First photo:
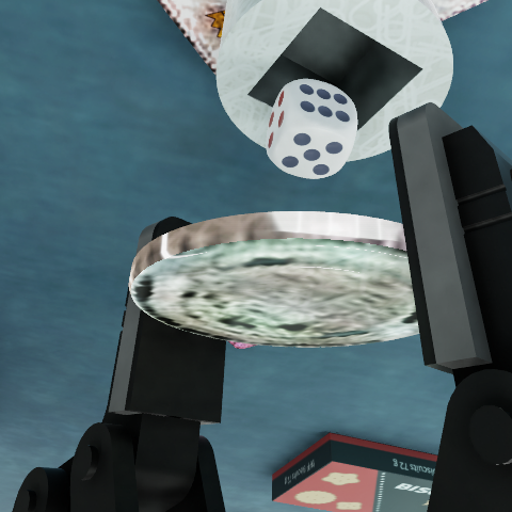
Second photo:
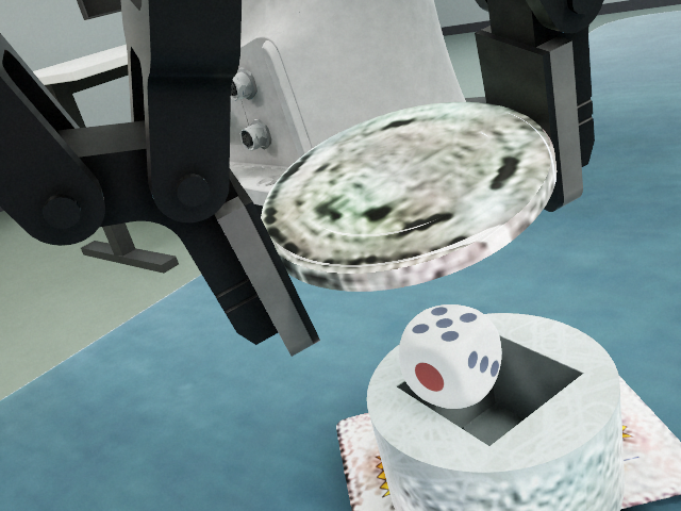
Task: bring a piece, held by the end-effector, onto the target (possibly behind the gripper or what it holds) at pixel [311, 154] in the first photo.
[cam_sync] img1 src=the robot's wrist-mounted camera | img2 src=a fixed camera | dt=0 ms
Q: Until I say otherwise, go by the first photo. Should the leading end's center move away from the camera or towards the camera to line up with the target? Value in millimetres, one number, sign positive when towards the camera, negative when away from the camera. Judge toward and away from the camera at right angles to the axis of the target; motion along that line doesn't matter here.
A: -0.3
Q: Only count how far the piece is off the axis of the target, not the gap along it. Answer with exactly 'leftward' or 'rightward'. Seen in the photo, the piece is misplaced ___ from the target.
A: leftward
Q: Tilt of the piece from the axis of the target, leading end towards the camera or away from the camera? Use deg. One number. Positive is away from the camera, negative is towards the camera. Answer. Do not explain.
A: -12
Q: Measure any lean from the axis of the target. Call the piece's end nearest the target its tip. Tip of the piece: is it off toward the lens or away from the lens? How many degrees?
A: Toward the lens, 12°
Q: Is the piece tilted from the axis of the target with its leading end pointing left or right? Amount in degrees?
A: 1° right
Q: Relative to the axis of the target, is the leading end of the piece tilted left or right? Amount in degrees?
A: 1° right
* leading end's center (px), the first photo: (299, 284)
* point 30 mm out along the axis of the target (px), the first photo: (317, 274)
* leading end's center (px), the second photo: (402, 190)
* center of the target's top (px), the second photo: (444, 322)
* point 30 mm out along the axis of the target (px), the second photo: (420, 198)
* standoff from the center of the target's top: 32.1 mm
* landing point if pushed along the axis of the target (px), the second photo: (429, 322)
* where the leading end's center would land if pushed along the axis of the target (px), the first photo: (296, 154)
